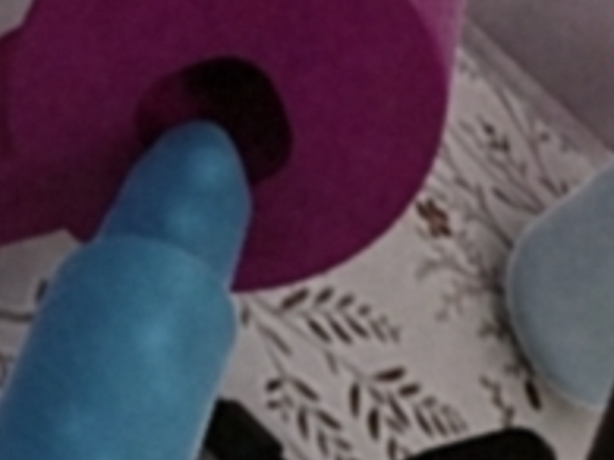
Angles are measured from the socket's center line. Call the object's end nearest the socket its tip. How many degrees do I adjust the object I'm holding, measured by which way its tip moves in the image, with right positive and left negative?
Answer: -4°

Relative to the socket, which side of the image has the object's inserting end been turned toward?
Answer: Right

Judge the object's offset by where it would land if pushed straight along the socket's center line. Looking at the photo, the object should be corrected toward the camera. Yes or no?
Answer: Yes

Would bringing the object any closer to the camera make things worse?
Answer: No

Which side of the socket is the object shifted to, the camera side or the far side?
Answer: The far side, 3 mm.

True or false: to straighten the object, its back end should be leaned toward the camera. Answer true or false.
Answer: true
